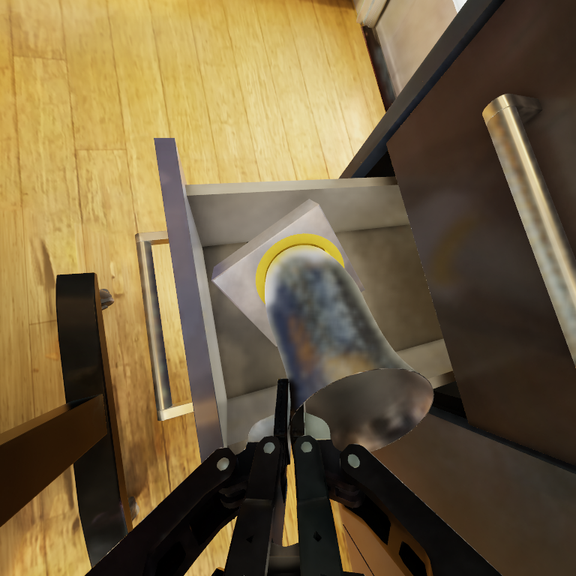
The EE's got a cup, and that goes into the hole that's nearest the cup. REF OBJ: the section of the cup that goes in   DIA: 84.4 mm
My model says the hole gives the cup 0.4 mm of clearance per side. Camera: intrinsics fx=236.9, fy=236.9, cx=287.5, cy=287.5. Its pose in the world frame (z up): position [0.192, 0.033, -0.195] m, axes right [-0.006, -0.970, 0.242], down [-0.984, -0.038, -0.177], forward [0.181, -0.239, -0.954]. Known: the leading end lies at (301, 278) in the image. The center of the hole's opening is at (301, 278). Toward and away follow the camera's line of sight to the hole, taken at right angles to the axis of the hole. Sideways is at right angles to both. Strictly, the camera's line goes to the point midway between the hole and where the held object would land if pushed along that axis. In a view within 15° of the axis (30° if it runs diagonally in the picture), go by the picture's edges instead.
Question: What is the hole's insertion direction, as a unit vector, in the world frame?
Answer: [0.62, 0.00, -0.78]

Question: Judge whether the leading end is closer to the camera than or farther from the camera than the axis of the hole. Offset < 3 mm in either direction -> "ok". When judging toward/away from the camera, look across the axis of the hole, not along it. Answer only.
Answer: Closer

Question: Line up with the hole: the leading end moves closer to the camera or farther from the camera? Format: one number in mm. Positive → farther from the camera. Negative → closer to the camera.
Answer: 7.6

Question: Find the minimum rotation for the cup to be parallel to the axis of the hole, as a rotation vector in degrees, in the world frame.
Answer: [1, 3, 1]

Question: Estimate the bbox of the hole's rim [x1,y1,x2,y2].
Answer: [265, 243, 336, 309]

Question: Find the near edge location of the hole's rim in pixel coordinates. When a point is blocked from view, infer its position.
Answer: (284, 248)

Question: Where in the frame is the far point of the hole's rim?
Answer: (315, 304)

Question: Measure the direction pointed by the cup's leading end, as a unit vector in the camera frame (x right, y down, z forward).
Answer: [-0.15, -0.51, 0.85]

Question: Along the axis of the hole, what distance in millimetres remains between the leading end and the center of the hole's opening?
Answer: 13.6 mm

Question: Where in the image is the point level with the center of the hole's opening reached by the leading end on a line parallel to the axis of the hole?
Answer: (298, 273)
